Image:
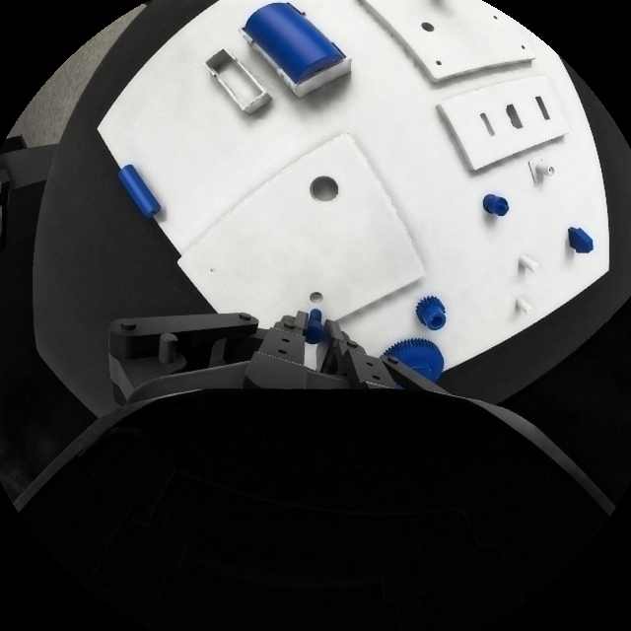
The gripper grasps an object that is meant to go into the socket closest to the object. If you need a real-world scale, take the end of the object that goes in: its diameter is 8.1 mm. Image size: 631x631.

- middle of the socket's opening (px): (316, 297)
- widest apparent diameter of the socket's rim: 13 px
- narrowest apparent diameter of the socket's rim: 11 px
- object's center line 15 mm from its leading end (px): (314, 324)
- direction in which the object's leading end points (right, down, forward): [0.08, -0.46, 0.89]
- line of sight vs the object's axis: 27.2°
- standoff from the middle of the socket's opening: 9 mm
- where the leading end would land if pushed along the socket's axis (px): (317, 307)

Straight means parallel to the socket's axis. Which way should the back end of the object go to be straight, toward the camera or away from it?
Away from the camera, by 4.3°.

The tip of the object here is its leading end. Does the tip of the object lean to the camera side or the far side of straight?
It leans to the far side, by 4.3°.

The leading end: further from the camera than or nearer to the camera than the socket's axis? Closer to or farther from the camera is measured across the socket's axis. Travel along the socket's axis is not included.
further
